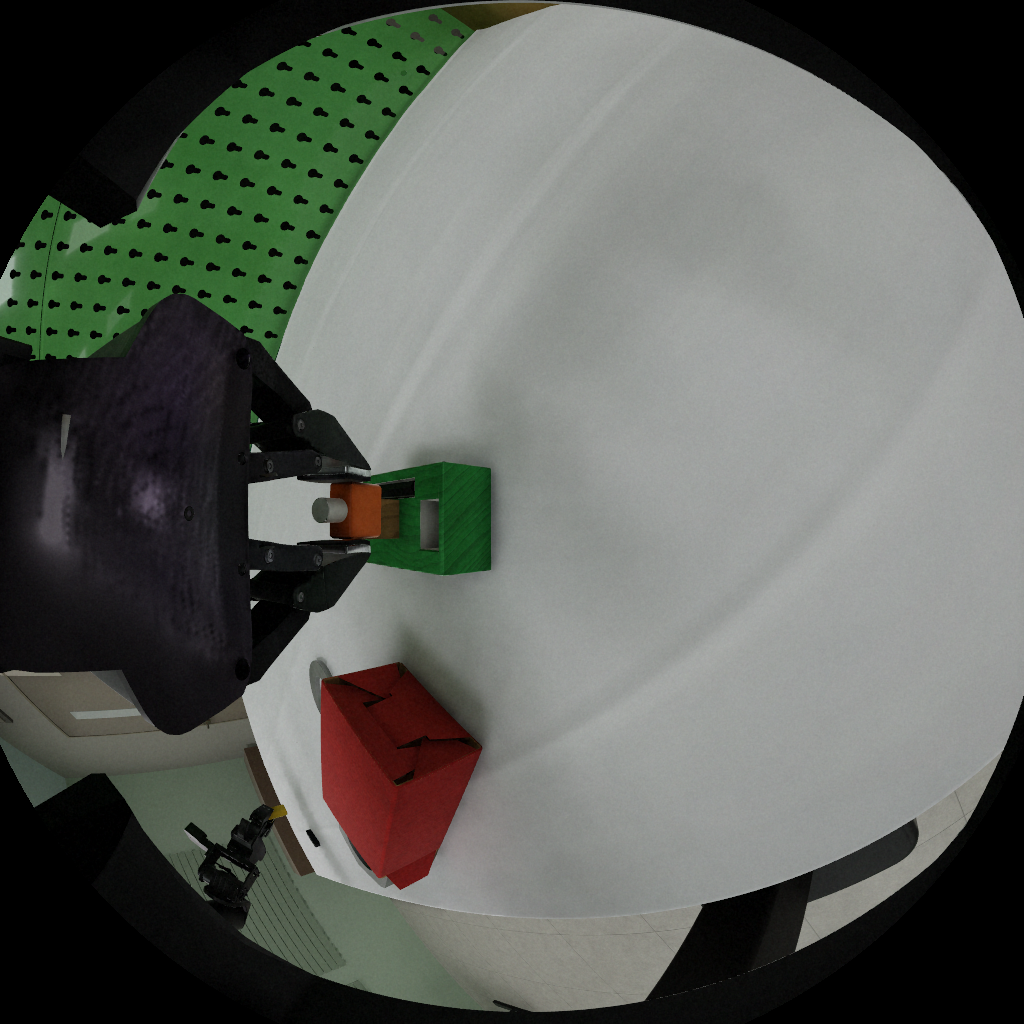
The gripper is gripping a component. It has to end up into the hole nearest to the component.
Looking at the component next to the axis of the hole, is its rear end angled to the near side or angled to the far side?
Near side
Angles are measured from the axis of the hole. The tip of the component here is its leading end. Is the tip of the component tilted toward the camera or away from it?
away
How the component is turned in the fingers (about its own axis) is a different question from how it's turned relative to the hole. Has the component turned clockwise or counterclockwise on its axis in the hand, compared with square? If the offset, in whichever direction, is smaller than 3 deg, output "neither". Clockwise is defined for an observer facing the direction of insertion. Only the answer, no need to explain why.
neither
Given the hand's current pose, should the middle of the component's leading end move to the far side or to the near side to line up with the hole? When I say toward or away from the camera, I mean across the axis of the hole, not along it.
Near side
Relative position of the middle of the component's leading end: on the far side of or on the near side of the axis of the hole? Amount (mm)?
Far side, 2 mm
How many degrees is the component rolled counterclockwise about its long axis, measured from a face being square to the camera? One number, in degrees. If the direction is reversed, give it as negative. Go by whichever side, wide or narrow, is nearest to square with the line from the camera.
0
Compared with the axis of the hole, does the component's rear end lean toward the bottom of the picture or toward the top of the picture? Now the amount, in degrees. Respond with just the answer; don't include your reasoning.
Down, 1 deg
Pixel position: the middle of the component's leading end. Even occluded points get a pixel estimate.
(371, 510)
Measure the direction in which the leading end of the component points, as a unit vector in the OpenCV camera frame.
[0.24, 0.00, 0.97]
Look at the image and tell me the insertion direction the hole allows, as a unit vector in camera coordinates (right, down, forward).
[0.66, 0.02, 0.75]
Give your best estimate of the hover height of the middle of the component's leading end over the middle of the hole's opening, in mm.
32 mm
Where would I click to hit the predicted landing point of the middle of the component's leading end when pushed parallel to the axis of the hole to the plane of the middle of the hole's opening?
(425, 512)
